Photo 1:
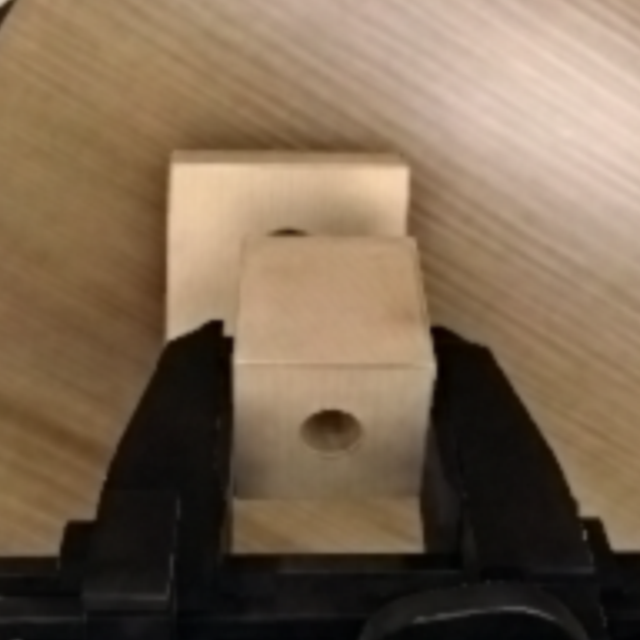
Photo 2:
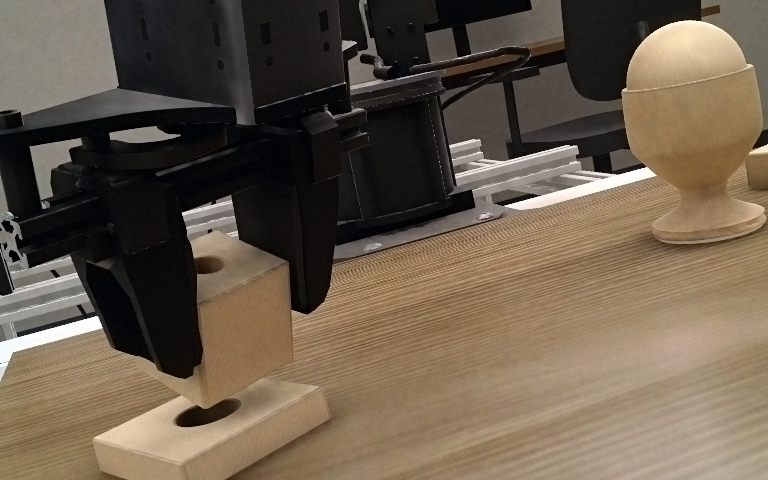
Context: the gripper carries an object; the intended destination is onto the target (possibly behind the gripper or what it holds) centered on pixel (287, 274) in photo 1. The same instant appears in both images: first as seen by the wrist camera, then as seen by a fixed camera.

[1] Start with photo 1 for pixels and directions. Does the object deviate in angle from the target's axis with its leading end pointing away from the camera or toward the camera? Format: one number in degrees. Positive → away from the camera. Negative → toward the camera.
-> -18
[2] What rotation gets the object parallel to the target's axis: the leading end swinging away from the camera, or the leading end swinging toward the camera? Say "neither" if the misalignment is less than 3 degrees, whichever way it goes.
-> Away
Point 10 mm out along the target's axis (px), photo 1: (289, 296)
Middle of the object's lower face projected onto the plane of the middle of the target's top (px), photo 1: (321, 273)
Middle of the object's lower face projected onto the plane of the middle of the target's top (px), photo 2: (226, 402)
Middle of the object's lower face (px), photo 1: (325, 298)
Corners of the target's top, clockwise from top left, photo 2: (88, 439), (228, 371), (325, 385), (179, 464)
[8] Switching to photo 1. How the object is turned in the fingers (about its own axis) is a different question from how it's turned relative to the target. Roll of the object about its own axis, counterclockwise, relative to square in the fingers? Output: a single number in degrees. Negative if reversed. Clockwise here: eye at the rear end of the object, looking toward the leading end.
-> 0
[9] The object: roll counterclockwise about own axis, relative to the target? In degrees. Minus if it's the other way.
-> 1
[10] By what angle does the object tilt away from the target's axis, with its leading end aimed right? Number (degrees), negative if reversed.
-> 5
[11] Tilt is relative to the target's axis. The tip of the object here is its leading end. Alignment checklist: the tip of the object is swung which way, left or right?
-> right
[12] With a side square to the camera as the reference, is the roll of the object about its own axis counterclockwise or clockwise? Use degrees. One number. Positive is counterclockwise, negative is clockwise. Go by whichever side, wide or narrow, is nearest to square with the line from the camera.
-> -4
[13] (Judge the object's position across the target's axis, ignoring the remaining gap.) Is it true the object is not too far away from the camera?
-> No
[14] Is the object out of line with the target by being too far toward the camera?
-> No
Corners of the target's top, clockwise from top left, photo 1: (167, 163), (411, 164), (402, 381), (163, 383)
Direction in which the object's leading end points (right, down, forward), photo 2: [0.00, 0.90, 0.43]
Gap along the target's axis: 11 mm
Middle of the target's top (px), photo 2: (207, 412)
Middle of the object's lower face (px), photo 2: (215, 363)
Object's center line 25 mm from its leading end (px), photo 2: (208, 280)
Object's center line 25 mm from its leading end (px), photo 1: (330, 411)
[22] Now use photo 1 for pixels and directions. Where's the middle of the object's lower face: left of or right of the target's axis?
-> Right
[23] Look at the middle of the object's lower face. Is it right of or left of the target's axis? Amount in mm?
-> Right, 6 mm
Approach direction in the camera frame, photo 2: [0.21, 0.96, 0.19]
